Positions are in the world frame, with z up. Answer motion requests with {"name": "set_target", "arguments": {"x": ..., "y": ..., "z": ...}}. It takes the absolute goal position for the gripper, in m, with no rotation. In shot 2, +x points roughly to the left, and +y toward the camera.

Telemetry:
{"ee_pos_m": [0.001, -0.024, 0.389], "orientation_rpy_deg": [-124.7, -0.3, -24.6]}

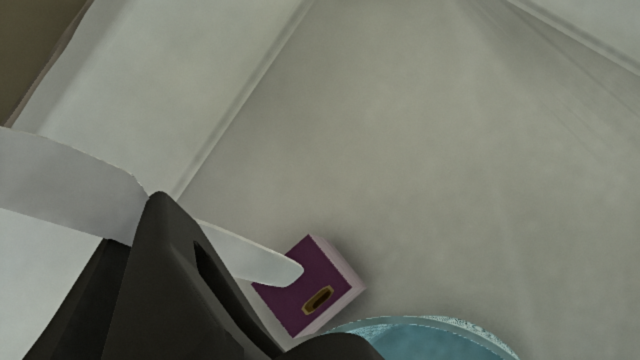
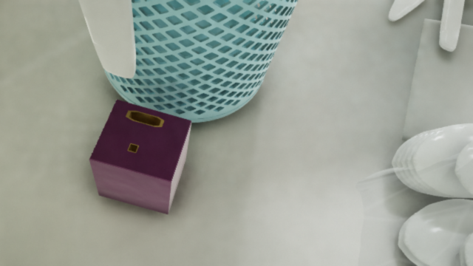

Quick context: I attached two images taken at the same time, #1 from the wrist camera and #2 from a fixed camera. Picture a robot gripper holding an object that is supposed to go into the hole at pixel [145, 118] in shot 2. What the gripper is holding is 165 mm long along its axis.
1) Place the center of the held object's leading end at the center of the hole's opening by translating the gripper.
{"name": "set_target", "arguments": {"x": -0.006, "y": -0.029, "z": 0.356}}
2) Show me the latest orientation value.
[-124.7, -0.3, -24.6]
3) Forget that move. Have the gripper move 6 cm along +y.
{"name": "set_target", "arguments": {"x": 0.001, "y": 0.036, "z": 0.389}}
